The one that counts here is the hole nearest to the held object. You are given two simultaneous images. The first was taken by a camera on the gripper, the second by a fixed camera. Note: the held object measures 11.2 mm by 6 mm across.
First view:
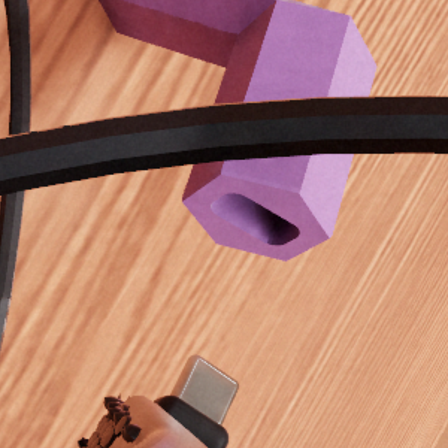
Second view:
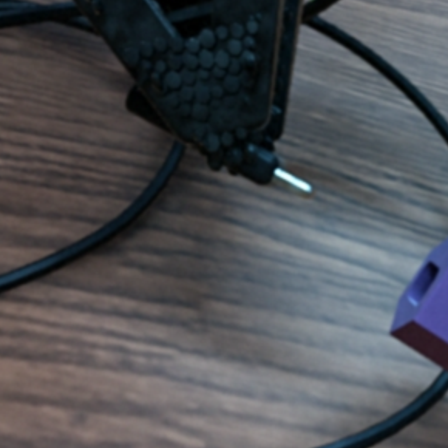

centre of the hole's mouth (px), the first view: (255, 220)
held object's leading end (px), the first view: (216, 368)
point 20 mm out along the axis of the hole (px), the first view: (219, 338)
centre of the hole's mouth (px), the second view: (422, 282)
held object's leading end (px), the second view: (313, 195)
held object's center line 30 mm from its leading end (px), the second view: (163, 111)
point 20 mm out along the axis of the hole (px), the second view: (331, 222)
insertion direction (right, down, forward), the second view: [0.82, 0.55, 0.16]
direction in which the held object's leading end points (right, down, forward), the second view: [0.87, 0.49, 0.04]
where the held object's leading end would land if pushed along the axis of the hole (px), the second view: (429, 272)
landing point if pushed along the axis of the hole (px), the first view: (262, 214)

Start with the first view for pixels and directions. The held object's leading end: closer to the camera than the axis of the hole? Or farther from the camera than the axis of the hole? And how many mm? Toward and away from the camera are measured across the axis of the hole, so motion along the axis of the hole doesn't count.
closer, 2 mm

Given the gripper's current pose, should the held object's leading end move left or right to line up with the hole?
left

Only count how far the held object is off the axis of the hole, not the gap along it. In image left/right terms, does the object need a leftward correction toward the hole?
Yes

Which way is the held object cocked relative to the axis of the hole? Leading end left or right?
right

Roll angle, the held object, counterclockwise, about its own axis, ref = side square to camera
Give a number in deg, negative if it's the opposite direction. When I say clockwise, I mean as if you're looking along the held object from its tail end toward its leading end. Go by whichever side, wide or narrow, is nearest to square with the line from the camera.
-22

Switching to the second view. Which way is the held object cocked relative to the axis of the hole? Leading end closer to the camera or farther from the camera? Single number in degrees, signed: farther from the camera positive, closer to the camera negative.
-7
